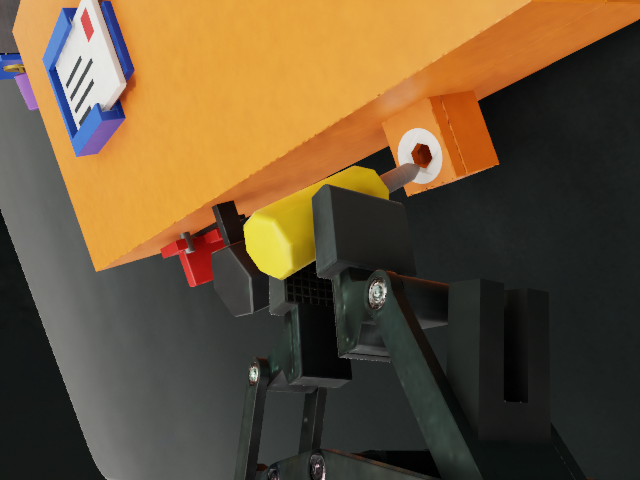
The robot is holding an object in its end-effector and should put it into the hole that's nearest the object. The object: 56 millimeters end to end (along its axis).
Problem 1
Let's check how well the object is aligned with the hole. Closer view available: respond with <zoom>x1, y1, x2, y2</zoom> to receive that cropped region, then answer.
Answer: <zoom>330, 100, 480, 250</zoom>
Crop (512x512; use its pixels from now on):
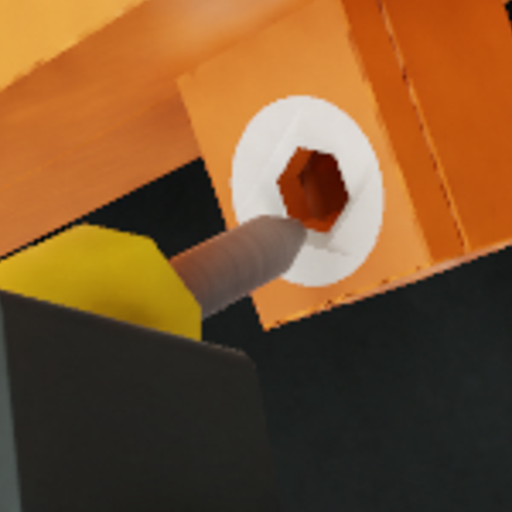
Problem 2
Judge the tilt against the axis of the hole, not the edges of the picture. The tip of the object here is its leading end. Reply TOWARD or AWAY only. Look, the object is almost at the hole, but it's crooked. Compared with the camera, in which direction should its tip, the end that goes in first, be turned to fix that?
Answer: TOWARD
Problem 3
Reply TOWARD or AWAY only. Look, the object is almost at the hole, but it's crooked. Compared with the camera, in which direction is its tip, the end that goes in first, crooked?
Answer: AWAY
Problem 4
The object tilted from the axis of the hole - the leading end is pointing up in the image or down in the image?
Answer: up
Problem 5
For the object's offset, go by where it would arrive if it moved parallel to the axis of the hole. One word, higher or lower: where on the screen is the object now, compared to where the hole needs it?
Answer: lower
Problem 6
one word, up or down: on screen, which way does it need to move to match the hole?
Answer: up
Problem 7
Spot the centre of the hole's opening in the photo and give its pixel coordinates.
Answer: [304, 192]
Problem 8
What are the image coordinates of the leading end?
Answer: [295, 231]
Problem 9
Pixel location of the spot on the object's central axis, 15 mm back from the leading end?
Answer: [184, 290]
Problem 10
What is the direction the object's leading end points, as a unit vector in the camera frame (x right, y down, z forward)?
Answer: [0.66, -0.37, 0.65]
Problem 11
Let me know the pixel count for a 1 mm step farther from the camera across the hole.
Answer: 10.0
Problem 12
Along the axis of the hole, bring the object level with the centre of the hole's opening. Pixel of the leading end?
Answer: [312, 227]
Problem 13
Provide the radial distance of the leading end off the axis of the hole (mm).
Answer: 2.7
